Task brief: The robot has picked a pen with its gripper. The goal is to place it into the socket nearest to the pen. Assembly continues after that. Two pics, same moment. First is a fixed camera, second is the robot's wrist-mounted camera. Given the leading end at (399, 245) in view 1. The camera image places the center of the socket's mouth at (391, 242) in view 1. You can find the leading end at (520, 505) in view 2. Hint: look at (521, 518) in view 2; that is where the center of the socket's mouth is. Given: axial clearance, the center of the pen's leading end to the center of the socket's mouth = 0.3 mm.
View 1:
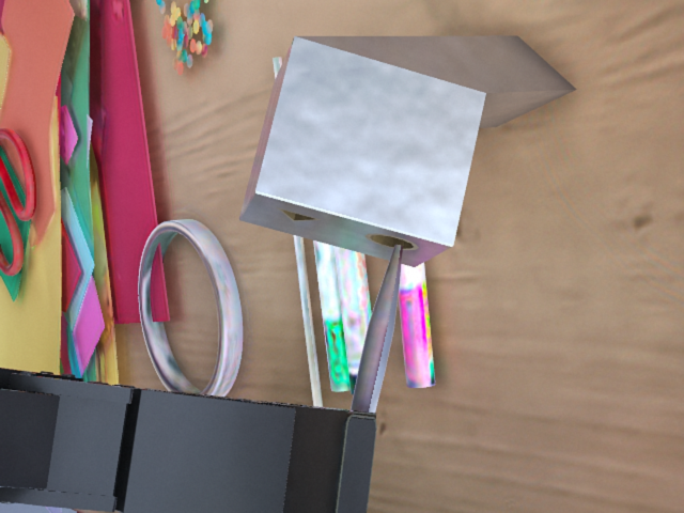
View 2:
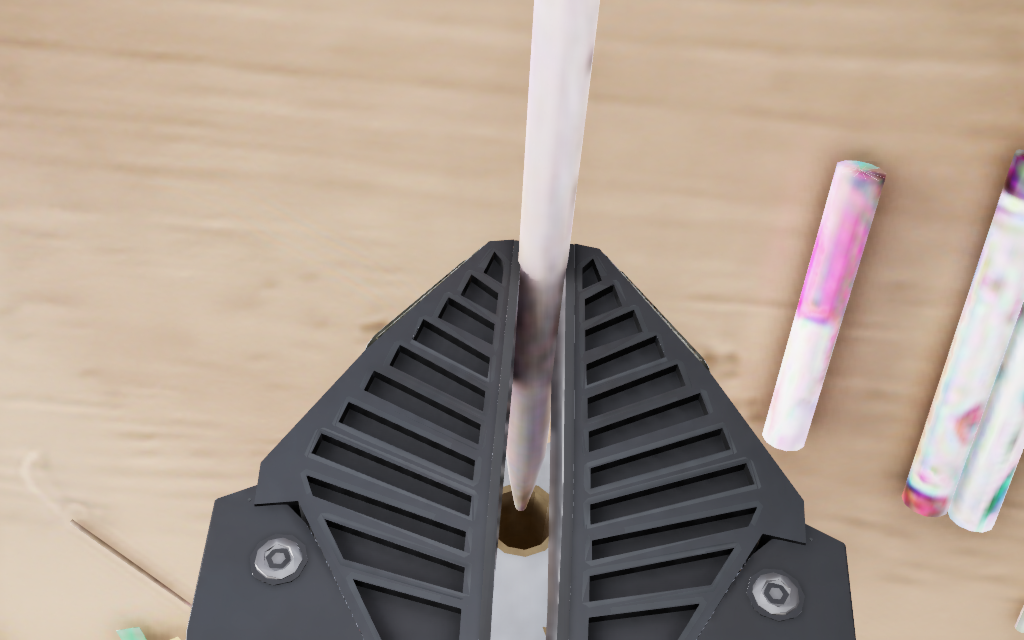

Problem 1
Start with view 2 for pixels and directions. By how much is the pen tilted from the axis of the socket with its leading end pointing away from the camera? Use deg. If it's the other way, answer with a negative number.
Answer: 0

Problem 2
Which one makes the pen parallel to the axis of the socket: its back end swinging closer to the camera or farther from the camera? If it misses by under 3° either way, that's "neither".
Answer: neither

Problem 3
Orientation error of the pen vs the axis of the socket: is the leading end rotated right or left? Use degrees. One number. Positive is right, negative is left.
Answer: +1

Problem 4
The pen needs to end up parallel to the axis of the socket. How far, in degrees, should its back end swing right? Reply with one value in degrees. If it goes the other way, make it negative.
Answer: +1

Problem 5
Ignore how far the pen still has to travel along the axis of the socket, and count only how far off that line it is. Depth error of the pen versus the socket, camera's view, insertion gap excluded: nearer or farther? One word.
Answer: farther

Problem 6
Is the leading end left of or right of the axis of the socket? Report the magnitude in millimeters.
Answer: Left, 0.5 mm
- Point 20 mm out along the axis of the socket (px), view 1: (375, 315)
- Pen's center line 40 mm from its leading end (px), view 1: (366, 393)
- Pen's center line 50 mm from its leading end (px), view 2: (534, 355)
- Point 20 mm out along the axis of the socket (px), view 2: (528, 467)
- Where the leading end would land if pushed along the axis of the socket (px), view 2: (520, 506)
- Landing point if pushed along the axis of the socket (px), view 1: (399, 244)

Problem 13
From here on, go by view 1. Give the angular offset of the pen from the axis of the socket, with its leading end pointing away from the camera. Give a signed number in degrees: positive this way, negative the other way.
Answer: +1
